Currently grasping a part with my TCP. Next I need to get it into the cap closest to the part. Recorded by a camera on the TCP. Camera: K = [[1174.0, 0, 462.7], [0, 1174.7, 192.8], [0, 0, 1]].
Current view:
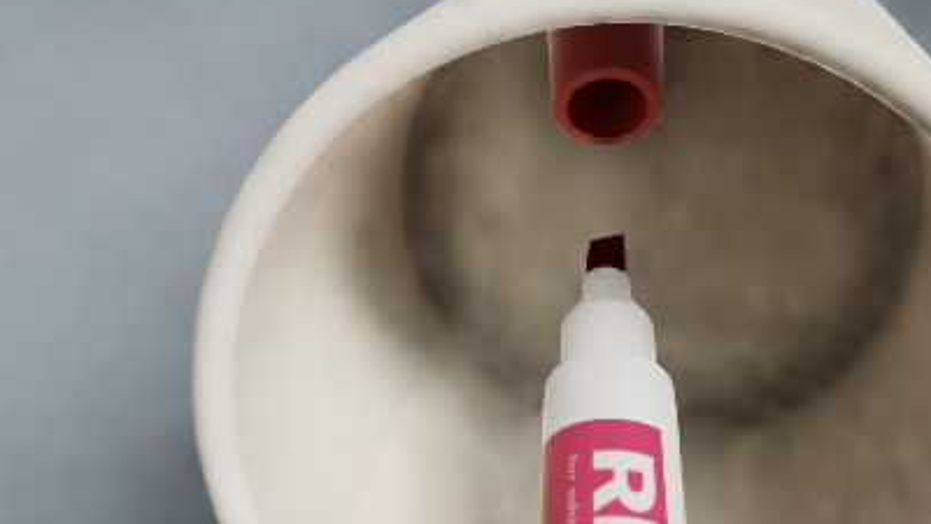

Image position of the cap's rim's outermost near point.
(606, 78)
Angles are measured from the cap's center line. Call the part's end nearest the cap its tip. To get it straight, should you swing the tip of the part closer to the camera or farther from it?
closer
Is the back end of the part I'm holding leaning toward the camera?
Yes.
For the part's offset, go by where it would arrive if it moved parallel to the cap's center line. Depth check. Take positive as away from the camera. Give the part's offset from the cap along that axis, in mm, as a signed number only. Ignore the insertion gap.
+1.8
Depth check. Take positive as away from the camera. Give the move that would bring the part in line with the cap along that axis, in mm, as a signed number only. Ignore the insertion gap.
-1.8
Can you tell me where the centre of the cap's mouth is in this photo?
(607, 108)
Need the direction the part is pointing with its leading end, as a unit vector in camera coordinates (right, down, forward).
[0.06, -0.72, 0.70]
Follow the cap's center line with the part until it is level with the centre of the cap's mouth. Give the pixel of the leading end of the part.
(604, 117)
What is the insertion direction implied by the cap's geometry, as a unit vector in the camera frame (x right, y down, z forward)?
[0.06, -0.74, 0.67]
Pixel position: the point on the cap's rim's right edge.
(649, 107)
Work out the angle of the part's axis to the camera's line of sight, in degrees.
48
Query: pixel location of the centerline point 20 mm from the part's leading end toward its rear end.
(612, 358)
